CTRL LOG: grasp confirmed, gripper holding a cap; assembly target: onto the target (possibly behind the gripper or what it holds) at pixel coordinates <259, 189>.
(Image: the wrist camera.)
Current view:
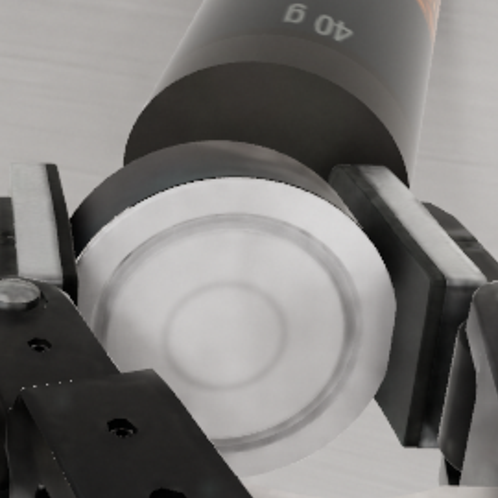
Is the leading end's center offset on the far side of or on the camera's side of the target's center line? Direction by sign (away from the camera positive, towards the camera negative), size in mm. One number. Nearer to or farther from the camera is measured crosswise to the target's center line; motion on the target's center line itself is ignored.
1.5

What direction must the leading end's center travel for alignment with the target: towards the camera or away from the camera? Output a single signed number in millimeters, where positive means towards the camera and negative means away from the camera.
1.5

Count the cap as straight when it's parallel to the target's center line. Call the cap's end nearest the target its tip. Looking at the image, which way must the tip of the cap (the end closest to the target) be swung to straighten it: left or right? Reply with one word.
right

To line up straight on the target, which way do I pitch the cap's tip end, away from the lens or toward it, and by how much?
Toward the lens, 14.8°

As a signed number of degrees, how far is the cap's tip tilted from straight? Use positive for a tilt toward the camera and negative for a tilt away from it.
-14.8°

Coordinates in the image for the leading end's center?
(205, 288)

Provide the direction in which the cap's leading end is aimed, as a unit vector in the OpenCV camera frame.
[0.02, -0.35, 0.94]

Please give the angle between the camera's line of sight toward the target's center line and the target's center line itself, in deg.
32.7°

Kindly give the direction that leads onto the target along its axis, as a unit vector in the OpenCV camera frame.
[0.38, -0.48, 0.79]

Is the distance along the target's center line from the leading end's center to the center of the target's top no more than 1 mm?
no

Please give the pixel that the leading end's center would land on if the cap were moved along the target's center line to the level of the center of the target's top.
(241, 192)

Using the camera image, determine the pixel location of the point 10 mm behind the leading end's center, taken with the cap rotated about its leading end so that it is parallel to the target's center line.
(188, 335)
